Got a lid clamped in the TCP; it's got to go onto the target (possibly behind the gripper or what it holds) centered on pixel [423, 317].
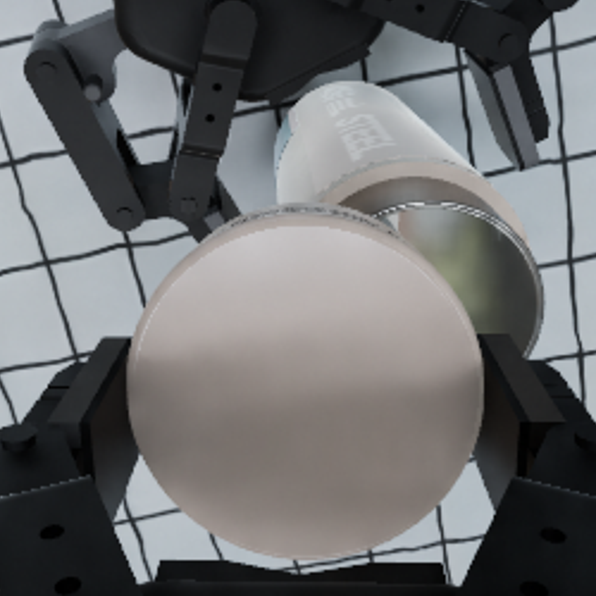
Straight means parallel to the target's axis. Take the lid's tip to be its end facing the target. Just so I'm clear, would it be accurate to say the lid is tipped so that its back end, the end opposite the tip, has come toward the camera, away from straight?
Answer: Yes
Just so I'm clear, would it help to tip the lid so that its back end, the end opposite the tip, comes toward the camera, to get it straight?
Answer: No
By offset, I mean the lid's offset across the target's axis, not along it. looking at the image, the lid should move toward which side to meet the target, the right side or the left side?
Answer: the right side
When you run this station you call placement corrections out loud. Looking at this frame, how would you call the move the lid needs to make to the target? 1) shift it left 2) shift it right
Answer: 2
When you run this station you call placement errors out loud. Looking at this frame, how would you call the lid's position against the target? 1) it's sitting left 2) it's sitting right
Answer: 1
